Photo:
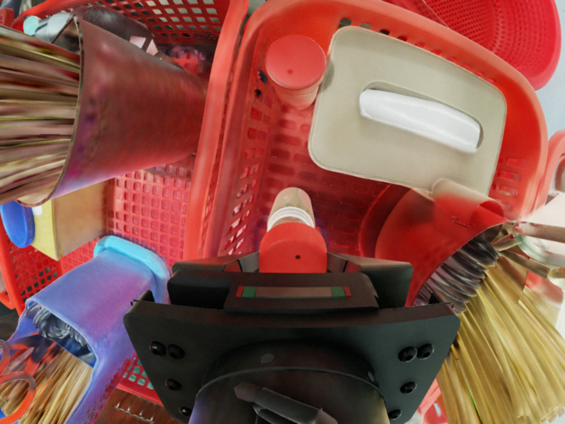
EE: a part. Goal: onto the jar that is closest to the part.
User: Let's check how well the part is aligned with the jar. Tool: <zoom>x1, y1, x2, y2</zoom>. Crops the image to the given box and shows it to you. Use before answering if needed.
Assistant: <zoom>220, 200, 340, 320</zoom>
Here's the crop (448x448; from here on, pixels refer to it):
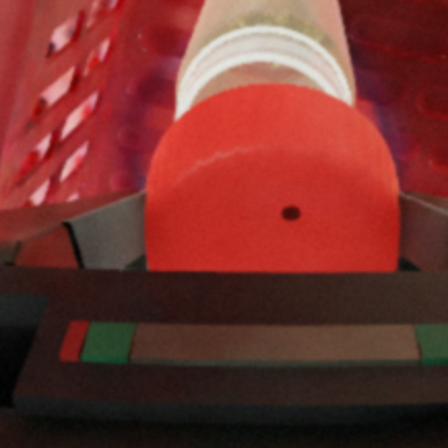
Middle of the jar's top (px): [262, 137]
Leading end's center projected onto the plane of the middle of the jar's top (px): [275, 135]

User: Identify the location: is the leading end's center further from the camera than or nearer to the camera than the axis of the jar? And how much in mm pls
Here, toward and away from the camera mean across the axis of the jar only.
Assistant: Nearer, 0.5 mm

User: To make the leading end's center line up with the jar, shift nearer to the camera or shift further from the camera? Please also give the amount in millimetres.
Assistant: Further, 0.5 mm
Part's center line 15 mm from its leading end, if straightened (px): [270, 228]
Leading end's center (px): [272, 190]
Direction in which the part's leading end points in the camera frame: [0.04, -0.46, 0.89]
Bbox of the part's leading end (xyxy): [148, 82, 397, 283]
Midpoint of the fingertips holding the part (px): [272, 227]

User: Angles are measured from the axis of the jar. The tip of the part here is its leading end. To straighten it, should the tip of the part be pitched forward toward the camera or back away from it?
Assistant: The tip should be pitched back away from the camera.

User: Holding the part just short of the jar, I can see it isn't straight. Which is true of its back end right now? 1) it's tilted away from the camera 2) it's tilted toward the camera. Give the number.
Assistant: 1
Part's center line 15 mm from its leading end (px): [272, 245]
